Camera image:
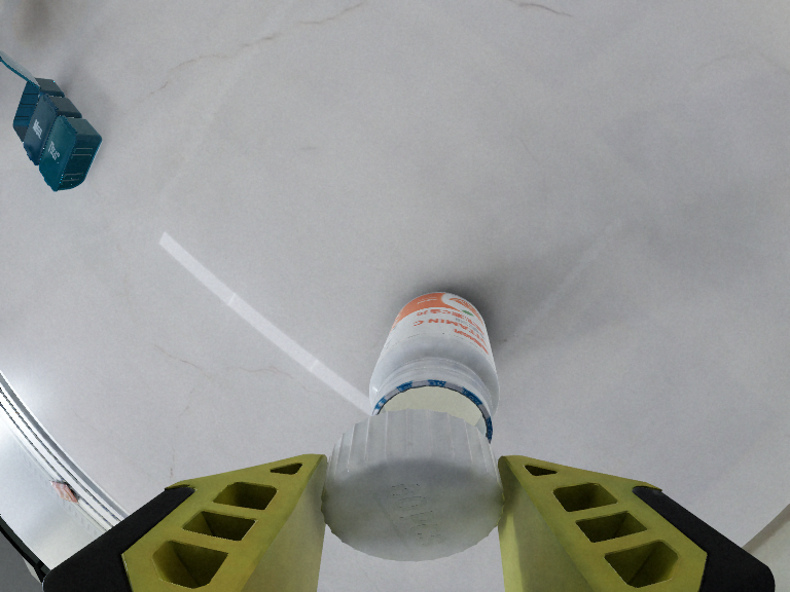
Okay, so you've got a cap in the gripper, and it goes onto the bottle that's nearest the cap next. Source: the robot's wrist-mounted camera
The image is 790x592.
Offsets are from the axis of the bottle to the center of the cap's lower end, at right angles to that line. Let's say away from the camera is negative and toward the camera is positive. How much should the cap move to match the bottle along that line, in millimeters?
+0.9 mm
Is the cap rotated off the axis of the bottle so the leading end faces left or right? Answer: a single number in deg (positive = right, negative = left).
-7
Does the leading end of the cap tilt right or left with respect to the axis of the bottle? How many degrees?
7 degrees left
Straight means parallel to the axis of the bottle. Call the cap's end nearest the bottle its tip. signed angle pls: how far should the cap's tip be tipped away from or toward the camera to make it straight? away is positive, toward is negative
+4°
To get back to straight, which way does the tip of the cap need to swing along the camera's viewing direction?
Away from the camera
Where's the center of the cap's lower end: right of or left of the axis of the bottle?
Left
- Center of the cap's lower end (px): (412, 472)
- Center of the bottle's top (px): (430, 434)
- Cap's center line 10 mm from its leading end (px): (412, 502)
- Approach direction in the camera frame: [0.14, -0.28, 0.95]
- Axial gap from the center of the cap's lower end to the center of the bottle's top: 16.0 mm
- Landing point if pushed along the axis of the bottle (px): (417, 435)
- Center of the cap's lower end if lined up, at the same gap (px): (426, 471)
